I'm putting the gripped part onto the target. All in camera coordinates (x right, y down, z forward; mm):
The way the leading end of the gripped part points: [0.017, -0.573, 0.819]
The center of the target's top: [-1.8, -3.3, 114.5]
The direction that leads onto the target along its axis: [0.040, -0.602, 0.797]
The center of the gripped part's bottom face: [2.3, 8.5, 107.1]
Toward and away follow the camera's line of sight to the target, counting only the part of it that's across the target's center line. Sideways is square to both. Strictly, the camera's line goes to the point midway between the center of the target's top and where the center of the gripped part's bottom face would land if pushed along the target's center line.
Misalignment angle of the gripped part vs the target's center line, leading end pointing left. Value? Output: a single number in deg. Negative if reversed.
1.2
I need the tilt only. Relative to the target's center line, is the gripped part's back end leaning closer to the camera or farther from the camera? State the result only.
Closer
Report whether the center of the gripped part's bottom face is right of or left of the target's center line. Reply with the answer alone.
Right
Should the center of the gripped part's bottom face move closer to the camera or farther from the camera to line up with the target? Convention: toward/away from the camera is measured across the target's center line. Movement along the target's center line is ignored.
Closer
